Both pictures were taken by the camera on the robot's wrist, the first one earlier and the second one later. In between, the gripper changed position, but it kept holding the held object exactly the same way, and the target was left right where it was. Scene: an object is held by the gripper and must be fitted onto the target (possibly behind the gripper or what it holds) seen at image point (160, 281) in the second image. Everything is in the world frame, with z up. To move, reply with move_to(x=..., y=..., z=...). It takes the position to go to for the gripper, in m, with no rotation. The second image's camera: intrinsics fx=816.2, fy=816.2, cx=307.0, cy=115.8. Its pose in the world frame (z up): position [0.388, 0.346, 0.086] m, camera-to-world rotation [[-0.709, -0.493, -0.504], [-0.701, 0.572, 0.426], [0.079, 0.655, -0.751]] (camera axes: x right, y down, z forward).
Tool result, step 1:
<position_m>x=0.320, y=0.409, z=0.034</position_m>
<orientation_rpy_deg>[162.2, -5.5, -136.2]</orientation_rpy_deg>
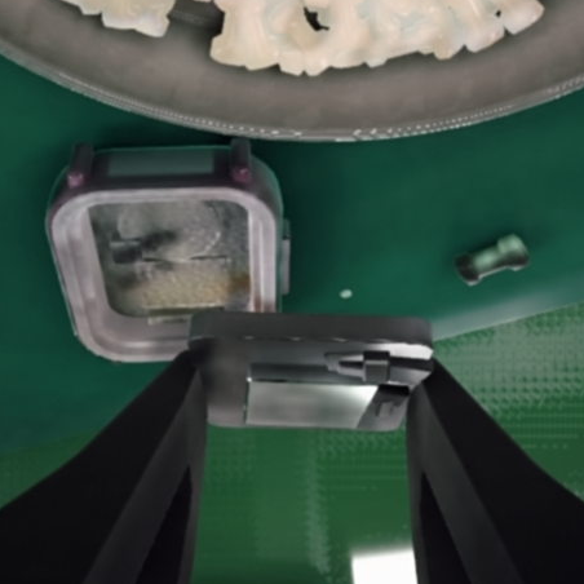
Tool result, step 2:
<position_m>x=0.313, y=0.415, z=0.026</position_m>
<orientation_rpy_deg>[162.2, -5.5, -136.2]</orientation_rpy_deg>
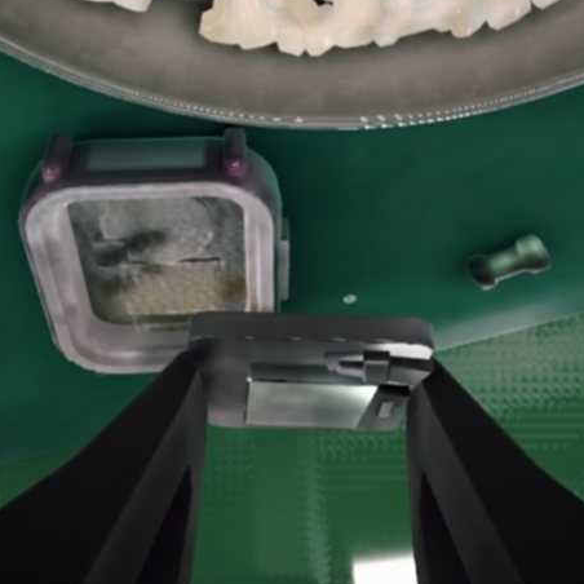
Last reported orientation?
[162.2, -5.5, -136.2]
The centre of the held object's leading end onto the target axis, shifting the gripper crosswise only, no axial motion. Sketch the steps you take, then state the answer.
Now at x=0.313, y=0.415, z=0.026
Move by x=0.015, y=0.014, z=0.000
x: 0.313 + 0.015 = 0.328
y: 0.415 + 0.014 = 0.429
z: 0.026 + 0.000 = 0.026
=> move_to(x=0.328, y=0.429, z=0.026)
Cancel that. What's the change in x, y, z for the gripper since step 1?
x=-0.007, y=0.006, z=-0.008
